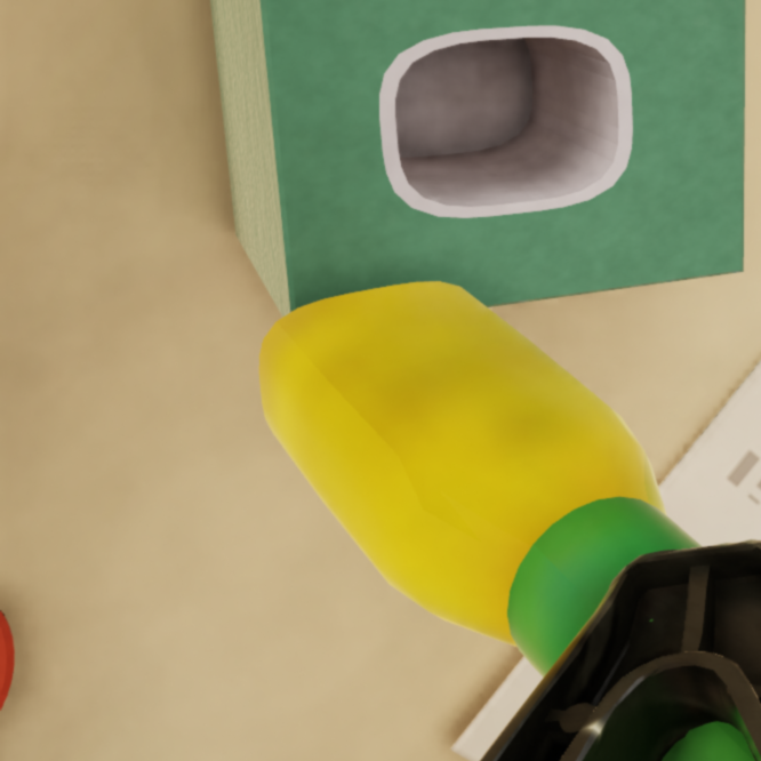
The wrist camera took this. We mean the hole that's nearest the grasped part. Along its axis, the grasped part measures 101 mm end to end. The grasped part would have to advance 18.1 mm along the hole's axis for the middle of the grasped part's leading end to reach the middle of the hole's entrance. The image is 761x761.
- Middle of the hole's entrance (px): (510, 122)
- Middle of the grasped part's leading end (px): (368, 357)
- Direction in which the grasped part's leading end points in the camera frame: [-0.50, -0.36, 0.79]
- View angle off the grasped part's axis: 32 degrees
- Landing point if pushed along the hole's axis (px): (339, 316)

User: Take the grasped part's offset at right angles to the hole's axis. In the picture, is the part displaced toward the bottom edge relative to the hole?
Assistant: Yes

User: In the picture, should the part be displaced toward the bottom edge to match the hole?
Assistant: No

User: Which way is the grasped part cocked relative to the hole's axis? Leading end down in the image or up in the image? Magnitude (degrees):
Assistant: Up, 6 degrees

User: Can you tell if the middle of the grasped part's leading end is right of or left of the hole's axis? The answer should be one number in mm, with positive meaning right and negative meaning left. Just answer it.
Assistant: -24.7

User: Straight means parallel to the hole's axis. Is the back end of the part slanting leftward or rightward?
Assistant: It slants rightward.

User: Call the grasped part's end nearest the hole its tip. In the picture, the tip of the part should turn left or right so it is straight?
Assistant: right
